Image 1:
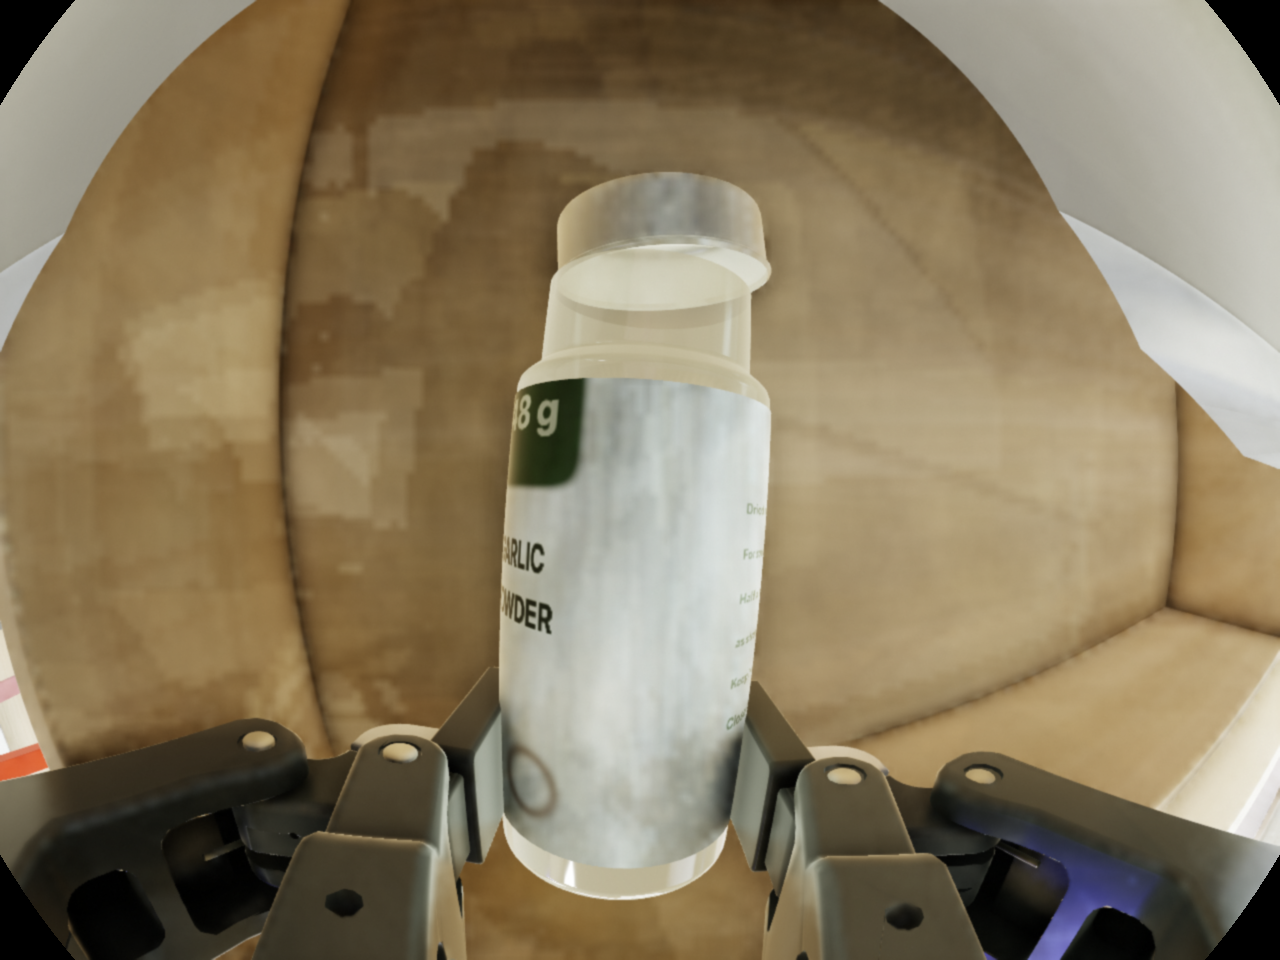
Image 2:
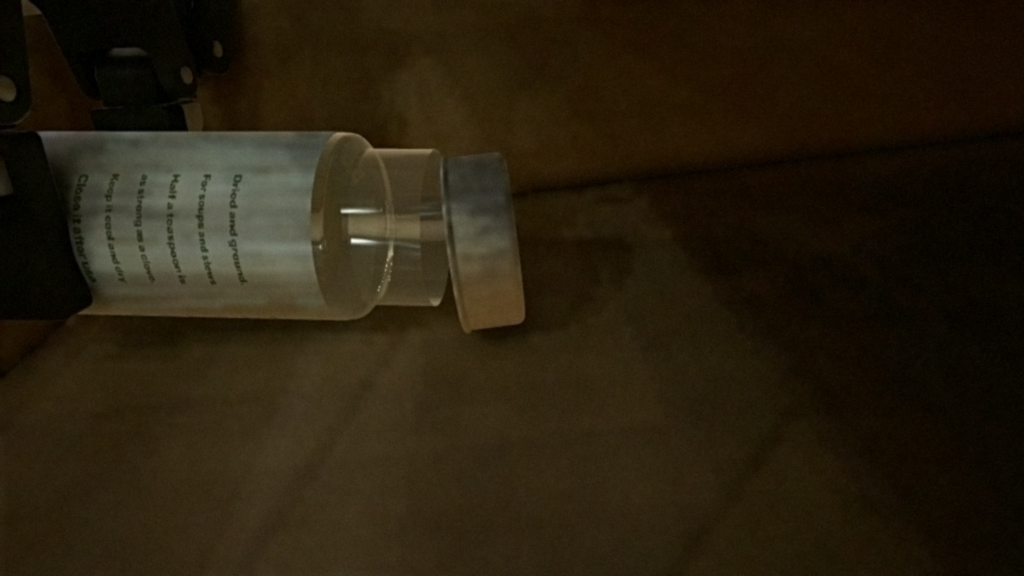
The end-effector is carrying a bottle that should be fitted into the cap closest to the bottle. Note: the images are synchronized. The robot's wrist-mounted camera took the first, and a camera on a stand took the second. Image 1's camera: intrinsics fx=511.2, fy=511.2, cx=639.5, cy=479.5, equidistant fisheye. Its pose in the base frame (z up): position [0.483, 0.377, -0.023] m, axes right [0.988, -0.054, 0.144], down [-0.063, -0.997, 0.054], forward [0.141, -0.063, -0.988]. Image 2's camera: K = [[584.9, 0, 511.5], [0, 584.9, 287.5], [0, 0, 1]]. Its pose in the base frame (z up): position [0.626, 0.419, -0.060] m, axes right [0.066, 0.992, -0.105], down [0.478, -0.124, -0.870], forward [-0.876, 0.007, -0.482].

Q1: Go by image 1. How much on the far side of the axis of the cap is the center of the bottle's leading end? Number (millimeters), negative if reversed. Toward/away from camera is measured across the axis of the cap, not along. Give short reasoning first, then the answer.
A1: Image 1: leading end at x=650, y=295, cap at x=663, y=282
Image 2: leading end at x=437, y=228, cap at x=455, y=245
Let g be the gap along the axis, d the offset away from image 1's camera, and s the offset to the right in image 1
s ≈ -2.5 mm
In image 1 it looks 2.4 mm out along the axis: 0.95 g + 0.31 d = 2.4
In image 2 it looks -4.4 mm across the axis (down is positive): 0.98 d + 0.22 s = -4.4
Solving: g = 3.8 mm, d = -3.9 mm
=> -3.9
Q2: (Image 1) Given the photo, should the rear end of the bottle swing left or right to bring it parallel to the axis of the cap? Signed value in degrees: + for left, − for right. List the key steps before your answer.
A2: Leading end at x=650, y=295
50 mm back along its center line: x=631, y=579
If it were straight, that would be at x=665, y=573
The difference has a component of 33.1 px left
At about 5.73 px/mm, that's 33.1 / 5.73 = 5.8 mm
Its rear end leans asin(5.8 / 50) = 7° that way, so its leading end points right
=> -7
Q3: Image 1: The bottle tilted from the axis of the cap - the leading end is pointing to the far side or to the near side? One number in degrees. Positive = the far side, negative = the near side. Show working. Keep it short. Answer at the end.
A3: If it were straight, the bottle would be seen about 73° from end-on
It's seen about 67° from end-on
Its rear end leans 73 - 67 = 6° to the near side, so its leading end points to the far side
=> 6
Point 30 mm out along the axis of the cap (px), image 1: x=673, y=440
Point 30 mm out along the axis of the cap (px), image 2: x=325, y=261
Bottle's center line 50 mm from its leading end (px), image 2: x=229, y=226
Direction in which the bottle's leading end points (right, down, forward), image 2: [1.00, 0.02, -0.07]
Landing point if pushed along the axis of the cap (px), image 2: x=453, y=226
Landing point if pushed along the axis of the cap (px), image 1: x=649, y=276
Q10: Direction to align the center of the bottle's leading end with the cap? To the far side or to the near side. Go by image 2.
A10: Near side
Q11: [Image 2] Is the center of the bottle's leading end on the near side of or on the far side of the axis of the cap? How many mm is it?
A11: Far side, 1.6 mm
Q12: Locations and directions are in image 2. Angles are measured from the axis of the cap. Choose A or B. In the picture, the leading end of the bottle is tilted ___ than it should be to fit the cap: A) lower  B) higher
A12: A
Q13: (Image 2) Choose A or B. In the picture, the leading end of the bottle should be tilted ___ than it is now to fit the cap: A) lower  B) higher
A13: B
